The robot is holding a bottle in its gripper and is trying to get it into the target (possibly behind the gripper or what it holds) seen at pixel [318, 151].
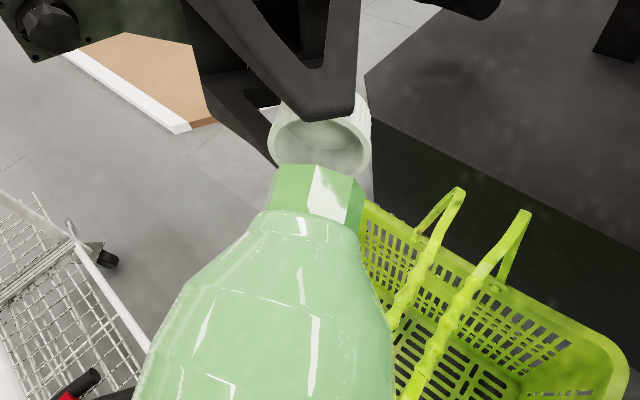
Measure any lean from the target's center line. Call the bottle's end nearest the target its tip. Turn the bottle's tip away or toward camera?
away
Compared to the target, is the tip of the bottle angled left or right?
Right.
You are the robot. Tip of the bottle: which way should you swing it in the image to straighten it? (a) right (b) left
b
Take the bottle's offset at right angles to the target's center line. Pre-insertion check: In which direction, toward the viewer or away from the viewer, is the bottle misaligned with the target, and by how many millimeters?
Toward the viewer, 3.0 mm
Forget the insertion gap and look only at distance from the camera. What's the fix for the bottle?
Move it away from the camera.
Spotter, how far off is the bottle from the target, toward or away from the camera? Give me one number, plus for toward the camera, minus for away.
+3.0 mm
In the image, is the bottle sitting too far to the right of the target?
Yes
